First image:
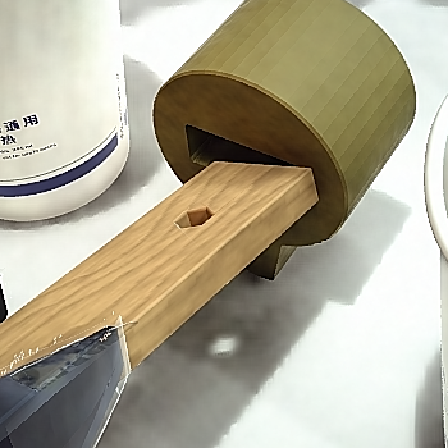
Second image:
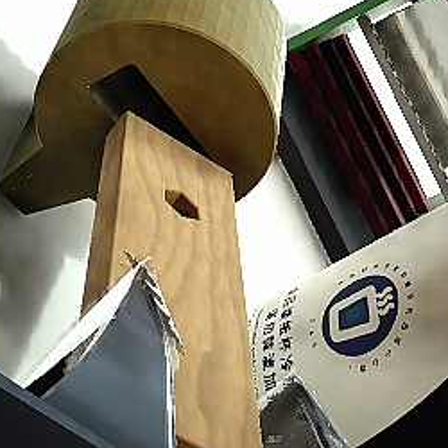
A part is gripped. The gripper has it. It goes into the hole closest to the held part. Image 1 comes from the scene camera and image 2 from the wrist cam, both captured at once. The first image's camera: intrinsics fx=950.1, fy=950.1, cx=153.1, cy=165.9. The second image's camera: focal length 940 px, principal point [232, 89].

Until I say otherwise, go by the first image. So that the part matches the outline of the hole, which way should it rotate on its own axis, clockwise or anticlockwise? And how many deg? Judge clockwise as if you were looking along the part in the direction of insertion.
20° clockwise

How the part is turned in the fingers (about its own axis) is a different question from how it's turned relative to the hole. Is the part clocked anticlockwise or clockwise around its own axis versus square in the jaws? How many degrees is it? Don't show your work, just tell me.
7° anticlockwise

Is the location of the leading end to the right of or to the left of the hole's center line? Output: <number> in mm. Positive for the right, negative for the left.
5.7

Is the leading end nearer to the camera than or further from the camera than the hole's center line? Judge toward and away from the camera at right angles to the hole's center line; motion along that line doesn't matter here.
Nearer

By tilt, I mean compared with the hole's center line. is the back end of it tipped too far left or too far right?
left

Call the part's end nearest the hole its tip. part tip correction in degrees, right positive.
-9

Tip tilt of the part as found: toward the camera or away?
As found, the tip is tilted 10° away from the camera.
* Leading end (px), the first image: [265, 179]
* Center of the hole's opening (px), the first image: [244, 164]
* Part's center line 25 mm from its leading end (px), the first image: [195, 237]
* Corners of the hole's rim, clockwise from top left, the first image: [184, 123], [304, 168], [305, 206], [190, 160]
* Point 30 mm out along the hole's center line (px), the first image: [166, 258]
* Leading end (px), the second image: [169, 155]
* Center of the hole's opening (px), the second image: [154, 129]
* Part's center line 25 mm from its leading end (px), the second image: [169, 222]
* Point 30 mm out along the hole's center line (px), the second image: [125, 230]
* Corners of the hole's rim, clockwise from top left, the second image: [85, 87], [132, 61], [220, 168], [173, 190]
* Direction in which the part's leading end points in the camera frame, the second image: [-0.06, -0.41, 0.91]
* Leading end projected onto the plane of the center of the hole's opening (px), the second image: [170, 151]
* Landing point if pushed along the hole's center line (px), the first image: [269, 175]

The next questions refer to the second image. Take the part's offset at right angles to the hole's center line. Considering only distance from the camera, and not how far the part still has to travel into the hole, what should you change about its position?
Move it closer to the camera

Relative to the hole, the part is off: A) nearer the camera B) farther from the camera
B
